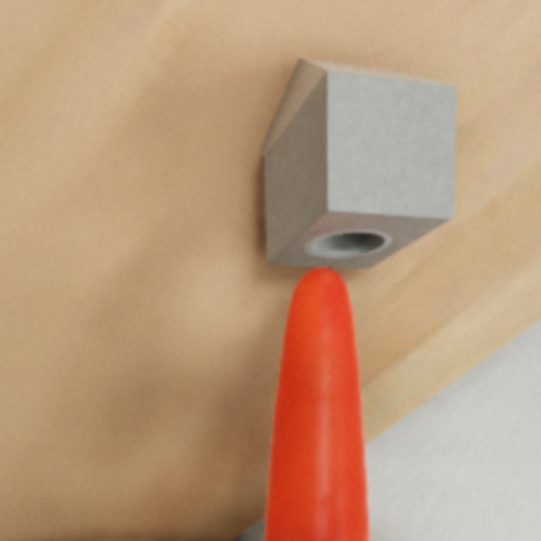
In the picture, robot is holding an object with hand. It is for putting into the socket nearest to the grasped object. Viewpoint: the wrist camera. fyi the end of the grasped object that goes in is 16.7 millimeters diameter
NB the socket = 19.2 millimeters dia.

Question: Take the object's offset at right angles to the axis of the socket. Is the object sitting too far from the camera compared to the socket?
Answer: No

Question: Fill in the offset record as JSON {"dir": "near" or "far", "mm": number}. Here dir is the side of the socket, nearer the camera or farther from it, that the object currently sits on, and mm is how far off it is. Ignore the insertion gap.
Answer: {"dir": "near", "mm": 2.8}

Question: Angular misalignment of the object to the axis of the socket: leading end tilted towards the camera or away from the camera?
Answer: towards

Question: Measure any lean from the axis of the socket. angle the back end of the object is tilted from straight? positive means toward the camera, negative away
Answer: -7°

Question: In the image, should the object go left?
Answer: No

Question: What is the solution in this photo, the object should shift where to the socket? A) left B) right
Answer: B
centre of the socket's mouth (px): (347, 244)
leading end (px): (320, 267)
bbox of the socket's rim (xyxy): [311, 232, 384, 256]
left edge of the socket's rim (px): (311, 248)
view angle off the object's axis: 82°
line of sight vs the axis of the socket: 73°
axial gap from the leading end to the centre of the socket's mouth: 5.8 mm
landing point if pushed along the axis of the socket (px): (319, 244)
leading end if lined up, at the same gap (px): (347, 267)
